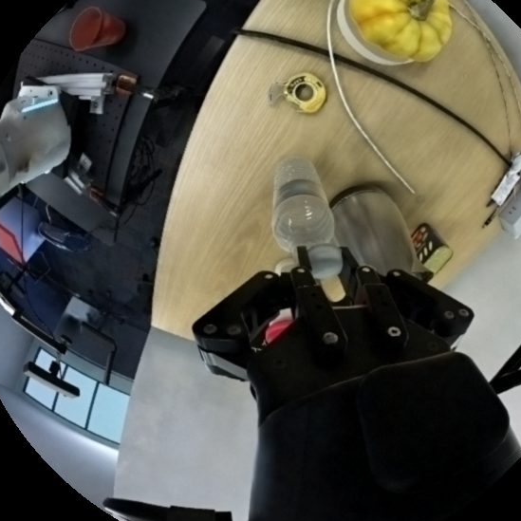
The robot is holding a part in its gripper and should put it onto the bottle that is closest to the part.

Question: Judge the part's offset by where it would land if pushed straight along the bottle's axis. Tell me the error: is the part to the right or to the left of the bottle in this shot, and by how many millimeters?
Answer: To the right, 12.6 millimeters

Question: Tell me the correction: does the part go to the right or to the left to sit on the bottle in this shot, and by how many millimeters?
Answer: To the left, 12.6 millimeters

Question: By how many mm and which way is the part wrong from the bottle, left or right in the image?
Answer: 12.6 mm right

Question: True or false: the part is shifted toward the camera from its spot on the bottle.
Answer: True

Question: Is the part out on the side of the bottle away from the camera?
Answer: No

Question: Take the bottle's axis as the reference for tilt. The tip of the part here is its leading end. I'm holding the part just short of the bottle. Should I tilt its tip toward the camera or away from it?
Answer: Away from the camera.

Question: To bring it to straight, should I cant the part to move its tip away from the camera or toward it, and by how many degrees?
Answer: Tip away from the camera, 8°

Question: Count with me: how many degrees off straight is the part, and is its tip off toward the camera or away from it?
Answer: 8 degrees, toward the camera.
